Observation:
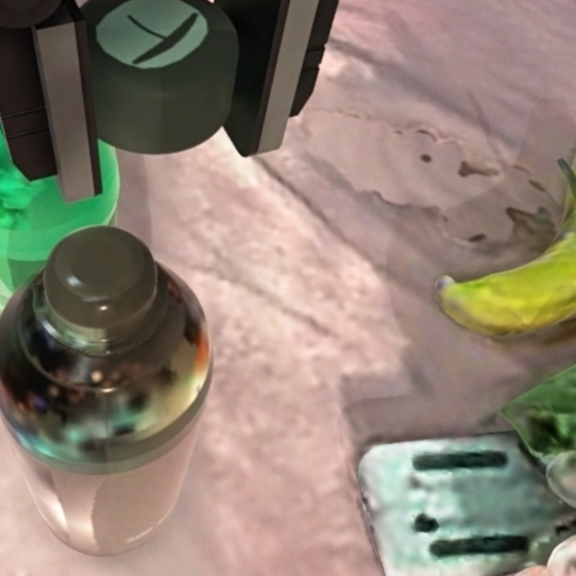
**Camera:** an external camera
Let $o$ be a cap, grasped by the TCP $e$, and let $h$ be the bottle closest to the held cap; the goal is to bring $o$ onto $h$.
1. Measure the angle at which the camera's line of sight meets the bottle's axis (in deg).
35.9°
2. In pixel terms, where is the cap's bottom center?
(150, 102)
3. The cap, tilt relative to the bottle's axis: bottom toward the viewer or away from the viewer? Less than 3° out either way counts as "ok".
ok
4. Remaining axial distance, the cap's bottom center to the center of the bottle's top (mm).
35 mm
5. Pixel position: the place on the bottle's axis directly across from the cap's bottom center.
(88, 143)
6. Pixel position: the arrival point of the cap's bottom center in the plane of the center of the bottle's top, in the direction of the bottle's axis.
(149, 221)
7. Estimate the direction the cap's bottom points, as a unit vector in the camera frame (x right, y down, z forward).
[-0.07, 0.50, 0.86]
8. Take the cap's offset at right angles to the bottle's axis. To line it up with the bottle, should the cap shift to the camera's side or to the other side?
the camera's side
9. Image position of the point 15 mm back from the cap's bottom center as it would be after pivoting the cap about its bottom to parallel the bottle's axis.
(152, 31)
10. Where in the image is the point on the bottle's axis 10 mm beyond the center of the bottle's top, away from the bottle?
(96, 231)
